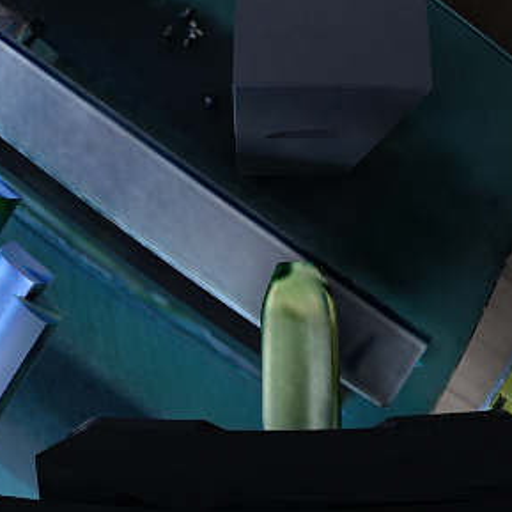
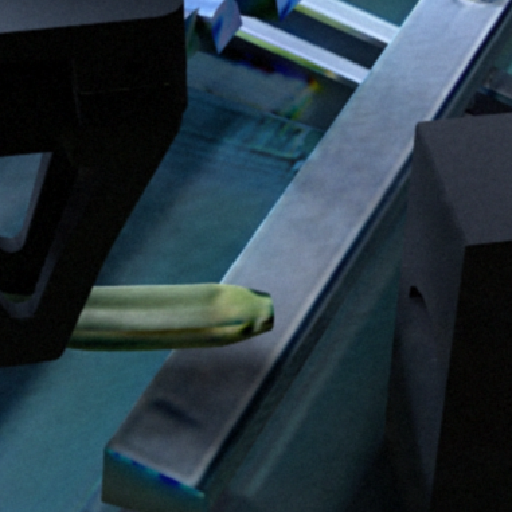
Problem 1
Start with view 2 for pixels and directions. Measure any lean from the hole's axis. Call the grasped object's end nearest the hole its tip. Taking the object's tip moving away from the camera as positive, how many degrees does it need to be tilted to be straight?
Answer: -2°

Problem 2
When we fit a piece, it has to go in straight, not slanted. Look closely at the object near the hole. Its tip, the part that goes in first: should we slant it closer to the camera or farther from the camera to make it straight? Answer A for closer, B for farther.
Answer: A

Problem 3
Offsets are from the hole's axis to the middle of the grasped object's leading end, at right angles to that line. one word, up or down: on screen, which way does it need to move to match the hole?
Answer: down

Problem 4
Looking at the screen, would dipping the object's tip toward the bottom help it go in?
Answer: No

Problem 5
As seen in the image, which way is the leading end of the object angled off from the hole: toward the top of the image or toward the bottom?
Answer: bottom
